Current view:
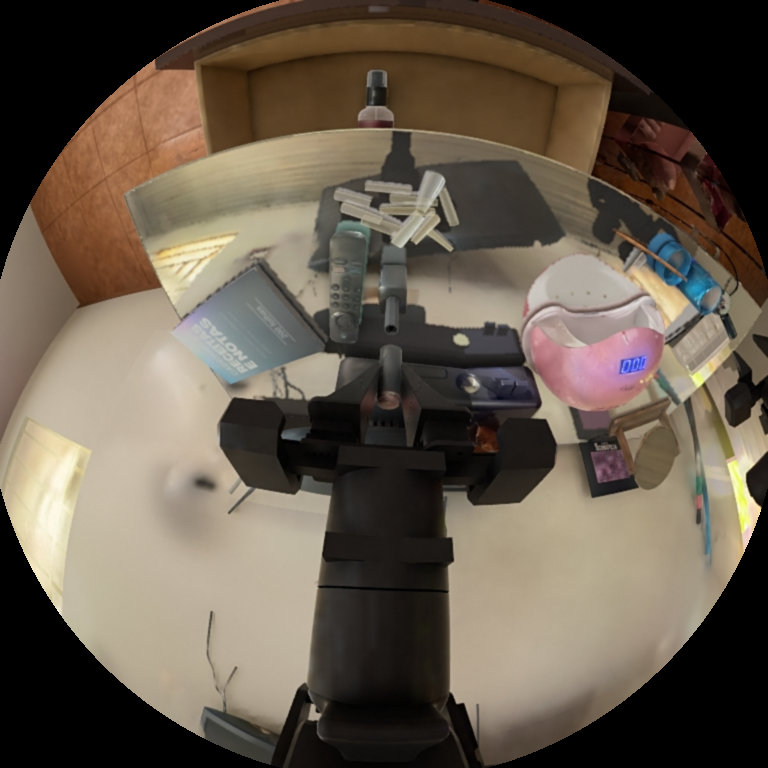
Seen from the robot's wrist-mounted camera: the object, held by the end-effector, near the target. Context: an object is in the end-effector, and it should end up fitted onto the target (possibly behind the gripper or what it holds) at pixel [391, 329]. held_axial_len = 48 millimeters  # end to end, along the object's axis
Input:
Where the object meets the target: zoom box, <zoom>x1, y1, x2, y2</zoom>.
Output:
<zoom>320, 310, 430, 420</zoom>
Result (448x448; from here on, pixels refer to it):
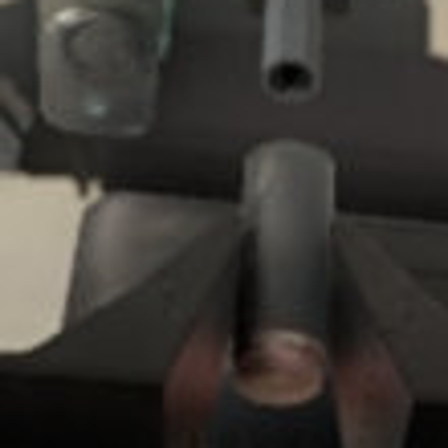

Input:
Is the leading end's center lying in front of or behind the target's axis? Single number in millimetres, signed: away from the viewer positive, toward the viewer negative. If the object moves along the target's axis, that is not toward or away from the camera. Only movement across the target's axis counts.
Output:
2

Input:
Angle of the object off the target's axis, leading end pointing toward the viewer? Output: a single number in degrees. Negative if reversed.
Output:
7

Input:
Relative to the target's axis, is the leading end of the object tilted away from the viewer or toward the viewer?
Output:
Toward

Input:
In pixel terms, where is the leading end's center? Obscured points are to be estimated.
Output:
[289, 166]

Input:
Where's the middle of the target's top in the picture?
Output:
[290, 79]

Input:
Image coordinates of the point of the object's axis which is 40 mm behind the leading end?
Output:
[279, 351]

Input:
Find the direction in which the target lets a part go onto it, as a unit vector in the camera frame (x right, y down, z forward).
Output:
[0.05, -0.81, 0.59]

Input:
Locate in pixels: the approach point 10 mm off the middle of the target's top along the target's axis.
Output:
[289, 113]

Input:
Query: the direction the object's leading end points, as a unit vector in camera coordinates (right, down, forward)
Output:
[0.06, -0.87, 0.49]

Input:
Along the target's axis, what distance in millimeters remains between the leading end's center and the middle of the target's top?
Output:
23 mm

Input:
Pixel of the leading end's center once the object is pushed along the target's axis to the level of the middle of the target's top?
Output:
[293, 85]

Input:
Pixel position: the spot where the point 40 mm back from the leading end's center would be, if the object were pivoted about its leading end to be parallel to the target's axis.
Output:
[282, 337]
